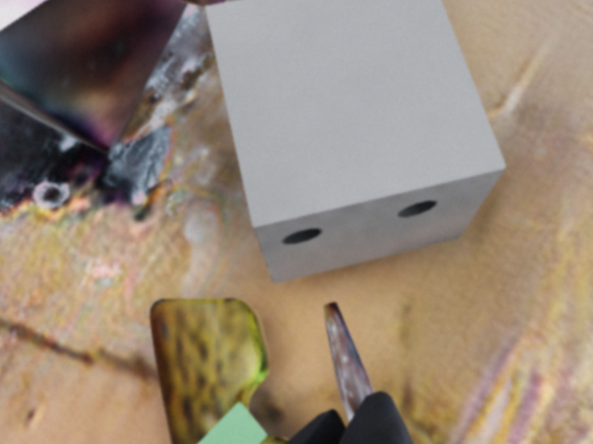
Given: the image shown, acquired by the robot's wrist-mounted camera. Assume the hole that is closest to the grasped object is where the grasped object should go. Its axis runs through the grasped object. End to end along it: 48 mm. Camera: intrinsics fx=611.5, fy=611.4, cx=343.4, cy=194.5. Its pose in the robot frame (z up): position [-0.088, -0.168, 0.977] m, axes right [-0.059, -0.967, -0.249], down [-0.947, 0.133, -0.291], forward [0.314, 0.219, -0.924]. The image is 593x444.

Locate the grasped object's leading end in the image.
(329, 304)

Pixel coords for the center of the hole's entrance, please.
(302, 236)

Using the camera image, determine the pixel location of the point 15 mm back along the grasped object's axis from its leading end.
(354, 388)

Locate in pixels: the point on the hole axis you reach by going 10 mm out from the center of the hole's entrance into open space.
(314, 287)

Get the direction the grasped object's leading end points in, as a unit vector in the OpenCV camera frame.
[-0.29, -0.83, 0.47]

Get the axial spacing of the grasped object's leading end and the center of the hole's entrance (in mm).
13.9 mm

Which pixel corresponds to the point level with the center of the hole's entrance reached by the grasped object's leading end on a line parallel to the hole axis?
(310, 230)

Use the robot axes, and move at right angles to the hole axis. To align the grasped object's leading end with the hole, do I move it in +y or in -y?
+y

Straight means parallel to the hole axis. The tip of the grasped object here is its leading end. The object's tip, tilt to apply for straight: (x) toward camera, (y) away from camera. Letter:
x

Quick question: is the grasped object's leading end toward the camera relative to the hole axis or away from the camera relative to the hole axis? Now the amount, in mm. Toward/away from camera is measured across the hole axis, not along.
toward, 2.0 mm

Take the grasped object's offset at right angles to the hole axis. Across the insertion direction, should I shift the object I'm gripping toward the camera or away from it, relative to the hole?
I should shift it away from the camera.

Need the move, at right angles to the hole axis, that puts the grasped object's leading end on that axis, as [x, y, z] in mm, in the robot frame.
[-0.4, 2.2, -1.5]

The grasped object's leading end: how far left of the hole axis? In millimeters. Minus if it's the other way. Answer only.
-1.8

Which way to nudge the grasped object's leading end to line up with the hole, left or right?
left

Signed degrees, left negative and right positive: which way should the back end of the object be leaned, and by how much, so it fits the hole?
-2.7°

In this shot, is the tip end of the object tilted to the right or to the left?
It's tilted to the left.

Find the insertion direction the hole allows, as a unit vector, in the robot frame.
[0.98, 0.20, 0.00]

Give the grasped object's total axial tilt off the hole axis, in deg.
8.0 degrees
